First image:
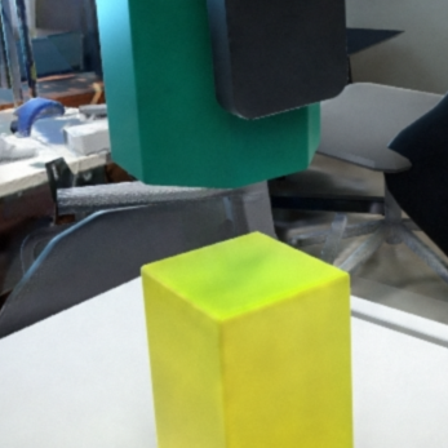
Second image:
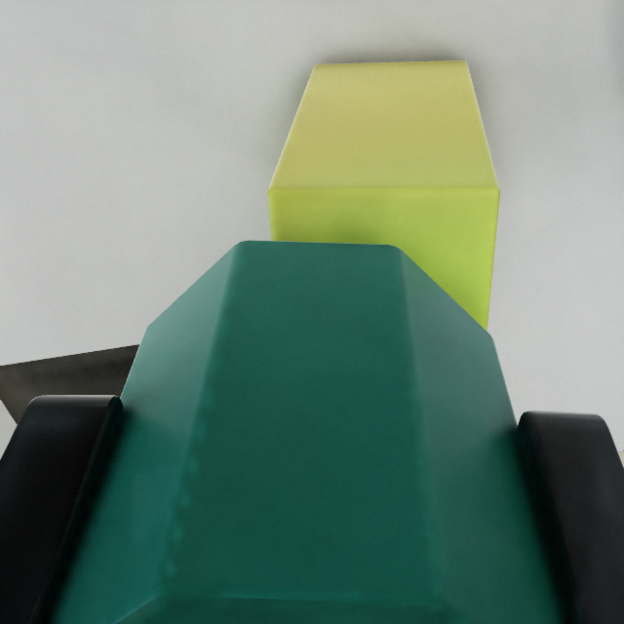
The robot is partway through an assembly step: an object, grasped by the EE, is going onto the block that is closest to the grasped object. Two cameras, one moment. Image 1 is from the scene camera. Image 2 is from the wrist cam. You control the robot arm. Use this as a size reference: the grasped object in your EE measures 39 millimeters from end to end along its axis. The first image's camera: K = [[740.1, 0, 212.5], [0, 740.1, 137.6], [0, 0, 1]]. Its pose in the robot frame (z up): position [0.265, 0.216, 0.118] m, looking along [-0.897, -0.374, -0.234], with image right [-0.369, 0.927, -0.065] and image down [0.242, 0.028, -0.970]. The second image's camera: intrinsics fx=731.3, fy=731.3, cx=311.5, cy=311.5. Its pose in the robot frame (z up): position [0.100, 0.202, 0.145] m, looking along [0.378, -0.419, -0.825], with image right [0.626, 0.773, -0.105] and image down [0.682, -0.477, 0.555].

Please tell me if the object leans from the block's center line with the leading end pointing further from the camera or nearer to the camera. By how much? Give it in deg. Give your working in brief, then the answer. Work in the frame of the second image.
If it were straight, the object would be seen about 40° from end-on
It's seen about 41° from end-on
Its tail end leans 41 - 40 = 1° further from the camera, so its leading end points nearer to the camera
Answer: Nearer, 1°
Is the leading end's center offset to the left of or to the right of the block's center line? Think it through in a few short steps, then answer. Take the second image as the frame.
Leading end at [319, 386], block at [381, 288]
Gap along the axis ≈ 21.7 mm
Pushed straight on, it lands at [335, 285]
Its miss has a component of 46.2 px to the left
Scale that way ≈ 7.32 px/mm
Offset = 46.2 / 7.32 = 6.3 mm
Answer: Left
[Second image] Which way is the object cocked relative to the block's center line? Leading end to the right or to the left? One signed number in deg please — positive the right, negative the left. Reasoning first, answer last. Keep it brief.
Leading end at [319, 386]
20 mm back along its center line: [314, 532]
If it were straight, that would be at [298, 528]
The difference has a component of 16.0 px to the right
At about 11.08 px/mm, that's 16.0 / 11.08 = 1.4 mm
Its tail end leans asin(1.4 / 20) = 4° that way, so its leading end points to the left
Answer: -4
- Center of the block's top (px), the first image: [241, 268]
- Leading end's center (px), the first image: [218, 152]
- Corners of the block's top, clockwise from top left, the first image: [137, 264], [258, 229], [353, 272], [219, 320]
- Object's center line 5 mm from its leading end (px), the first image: [217, 127]
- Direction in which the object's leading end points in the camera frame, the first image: [0.05, 0.95, 0.30]
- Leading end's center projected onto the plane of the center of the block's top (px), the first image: [225, 258]
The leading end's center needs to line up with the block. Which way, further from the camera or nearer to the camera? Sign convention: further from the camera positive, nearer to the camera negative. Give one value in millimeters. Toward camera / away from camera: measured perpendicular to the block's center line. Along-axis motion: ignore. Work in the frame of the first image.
-5.6
